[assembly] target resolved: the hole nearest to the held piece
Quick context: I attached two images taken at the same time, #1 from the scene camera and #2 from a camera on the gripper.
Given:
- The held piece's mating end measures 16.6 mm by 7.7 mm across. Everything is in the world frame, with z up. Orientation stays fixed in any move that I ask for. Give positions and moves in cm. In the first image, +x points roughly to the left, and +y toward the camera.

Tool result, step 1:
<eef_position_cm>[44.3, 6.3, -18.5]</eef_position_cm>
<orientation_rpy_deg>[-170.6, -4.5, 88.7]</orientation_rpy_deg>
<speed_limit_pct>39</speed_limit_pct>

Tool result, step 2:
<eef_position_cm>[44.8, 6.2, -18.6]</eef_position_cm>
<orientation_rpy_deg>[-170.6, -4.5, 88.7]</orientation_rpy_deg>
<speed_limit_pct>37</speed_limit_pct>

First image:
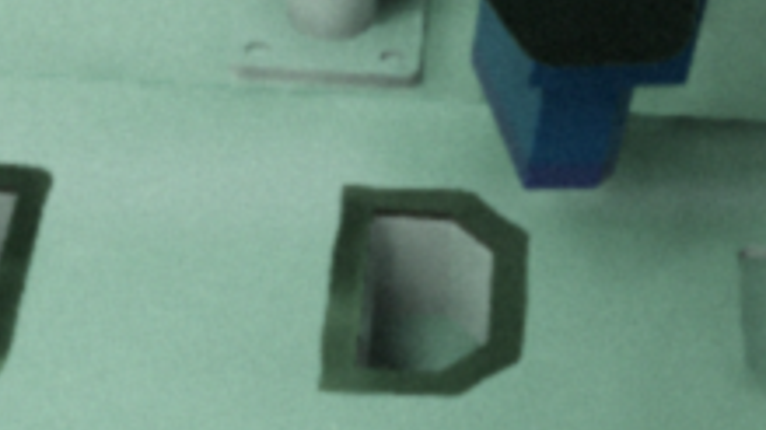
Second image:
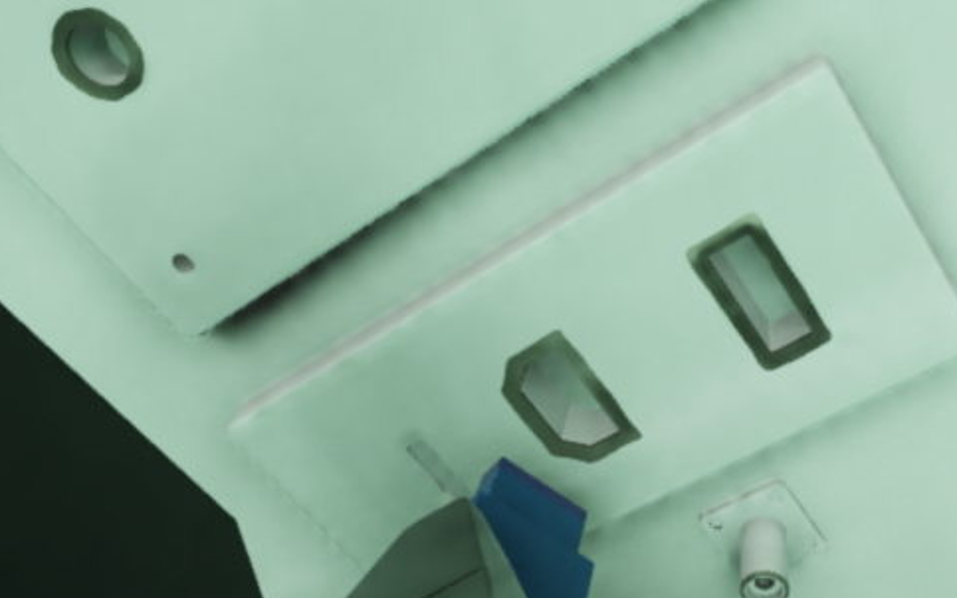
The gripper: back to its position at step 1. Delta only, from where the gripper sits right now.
[-0.5, 0.1, 0.1]
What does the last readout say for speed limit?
37%
